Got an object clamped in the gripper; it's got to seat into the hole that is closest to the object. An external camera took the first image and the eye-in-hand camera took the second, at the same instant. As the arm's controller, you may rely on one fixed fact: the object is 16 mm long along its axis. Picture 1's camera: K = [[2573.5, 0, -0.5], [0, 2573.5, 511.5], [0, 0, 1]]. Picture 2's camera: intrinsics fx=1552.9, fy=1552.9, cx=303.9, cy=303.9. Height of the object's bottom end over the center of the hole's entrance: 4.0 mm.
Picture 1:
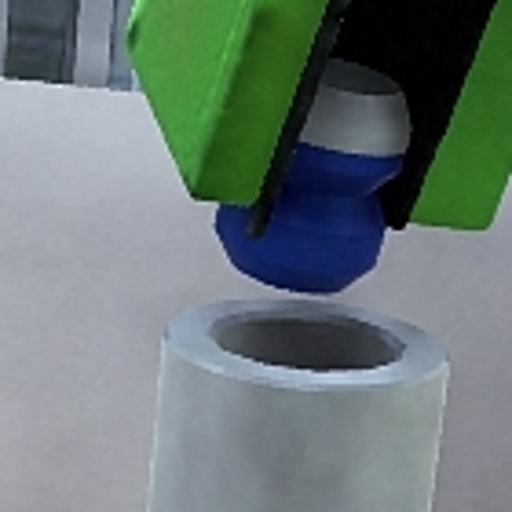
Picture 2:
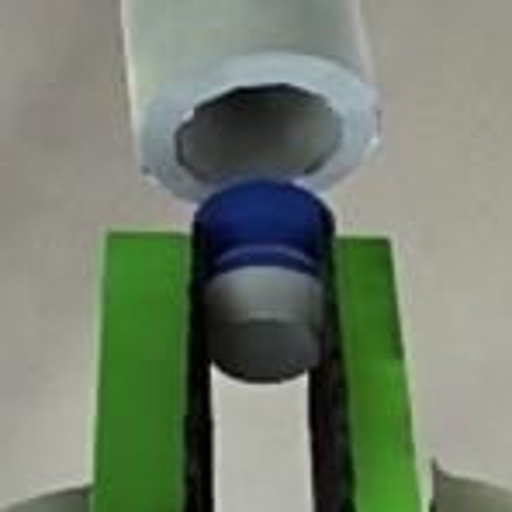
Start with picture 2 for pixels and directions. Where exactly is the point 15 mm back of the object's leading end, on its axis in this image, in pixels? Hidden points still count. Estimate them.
x=264, y=343
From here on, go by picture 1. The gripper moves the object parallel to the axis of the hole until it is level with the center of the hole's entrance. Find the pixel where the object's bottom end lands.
x=282, y=319
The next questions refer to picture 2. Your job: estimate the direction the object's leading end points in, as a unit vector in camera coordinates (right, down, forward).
[-0.02, -0.79, 0.62]
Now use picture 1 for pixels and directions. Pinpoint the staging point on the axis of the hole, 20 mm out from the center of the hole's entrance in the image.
x=333, y=82
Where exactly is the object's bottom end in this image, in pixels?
x=287, y=270
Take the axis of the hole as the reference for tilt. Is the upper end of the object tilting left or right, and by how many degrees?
Right, 9 degrees
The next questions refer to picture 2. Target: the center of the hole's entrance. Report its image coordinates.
x=259, y=139
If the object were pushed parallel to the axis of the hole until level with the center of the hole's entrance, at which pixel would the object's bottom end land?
x=258, y=174
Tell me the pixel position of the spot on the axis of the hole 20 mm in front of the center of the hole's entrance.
x=289, y=330
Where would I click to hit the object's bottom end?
x=263, y=209
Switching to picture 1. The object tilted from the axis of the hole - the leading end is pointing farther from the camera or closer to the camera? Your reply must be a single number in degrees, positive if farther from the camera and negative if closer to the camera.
2
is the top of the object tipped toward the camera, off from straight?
yes
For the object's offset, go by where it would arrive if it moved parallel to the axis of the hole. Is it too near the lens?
No
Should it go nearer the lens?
Yes
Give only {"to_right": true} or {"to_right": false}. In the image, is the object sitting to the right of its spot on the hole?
{"to_right": false}
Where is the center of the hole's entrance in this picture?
x=305, y=339
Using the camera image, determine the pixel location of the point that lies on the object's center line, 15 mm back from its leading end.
x=336, y=87
